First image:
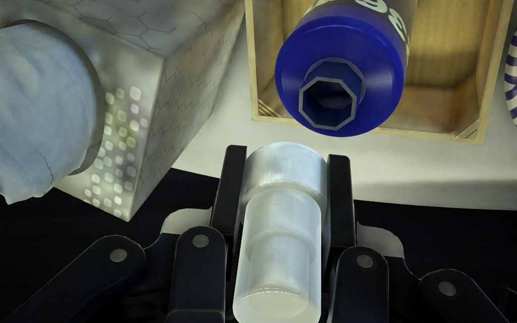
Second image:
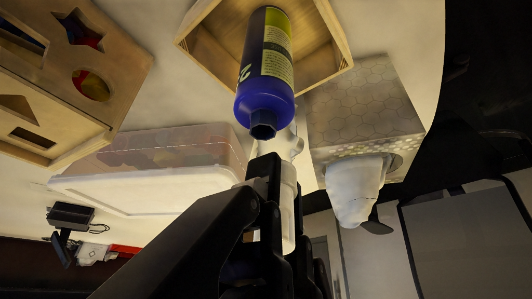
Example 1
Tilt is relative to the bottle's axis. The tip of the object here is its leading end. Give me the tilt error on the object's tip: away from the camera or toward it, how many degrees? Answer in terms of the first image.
Toward the camera, 3°

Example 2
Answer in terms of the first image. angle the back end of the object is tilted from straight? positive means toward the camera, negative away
-3°

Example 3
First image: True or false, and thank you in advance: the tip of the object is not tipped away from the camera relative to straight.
True

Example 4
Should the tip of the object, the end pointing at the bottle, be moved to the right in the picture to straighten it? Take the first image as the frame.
Yes

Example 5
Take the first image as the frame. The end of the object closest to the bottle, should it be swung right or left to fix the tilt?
It should be swung right.

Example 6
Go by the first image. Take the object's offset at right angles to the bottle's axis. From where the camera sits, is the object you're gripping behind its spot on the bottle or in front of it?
Behind

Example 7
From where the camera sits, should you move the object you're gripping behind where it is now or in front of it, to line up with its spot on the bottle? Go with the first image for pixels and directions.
In front

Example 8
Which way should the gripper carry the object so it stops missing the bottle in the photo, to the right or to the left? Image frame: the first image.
It should carry it to the right.

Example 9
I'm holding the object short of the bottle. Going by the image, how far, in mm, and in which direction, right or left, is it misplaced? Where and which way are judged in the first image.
3 mm, left

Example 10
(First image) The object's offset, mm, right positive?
-3 mm
